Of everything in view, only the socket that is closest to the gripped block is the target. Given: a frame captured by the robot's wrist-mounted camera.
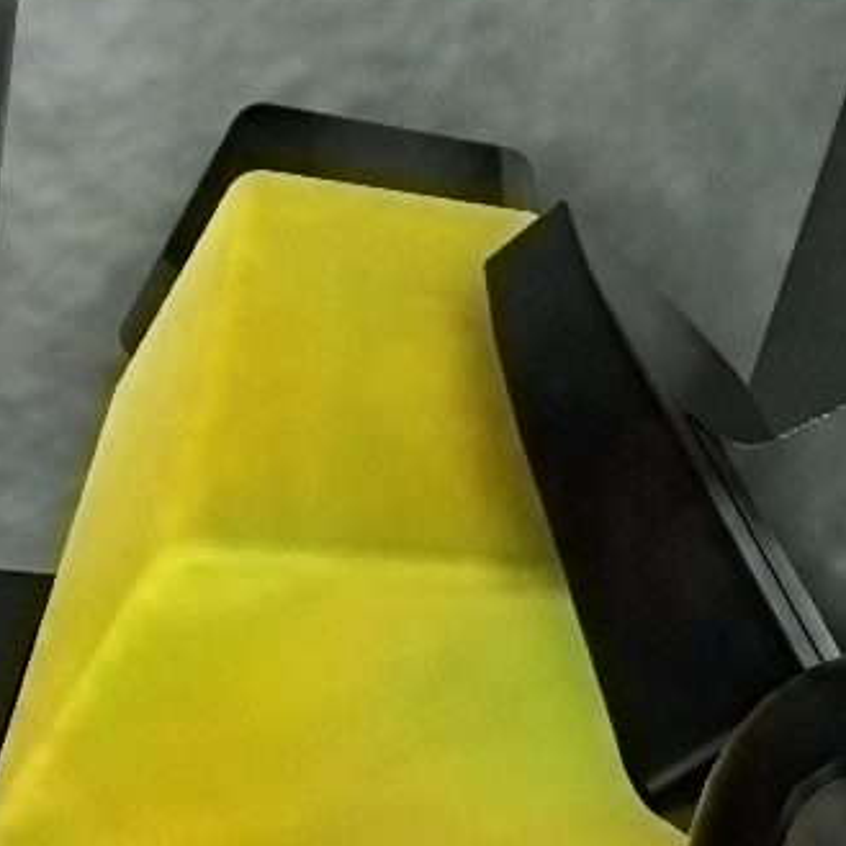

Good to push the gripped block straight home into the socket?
No. Tilt the gripped block's rear end 7.5 degrees towards the camera, pivoting on its leading end. Then push it straight in.
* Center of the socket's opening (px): (354, 307)
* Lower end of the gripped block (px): (360, 364)
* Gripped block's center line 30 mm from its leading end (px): (370, 658)
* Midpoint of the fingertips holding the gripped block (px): (382, 482)
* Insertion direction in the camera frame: [-0.14, -0.30, 0.94]
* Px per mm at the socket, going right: 10.1
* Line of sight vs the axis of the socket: 25.6 degrees
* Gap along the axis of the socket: 12.2 mm
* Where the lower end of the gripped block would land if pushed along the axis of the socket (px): (357, 304)
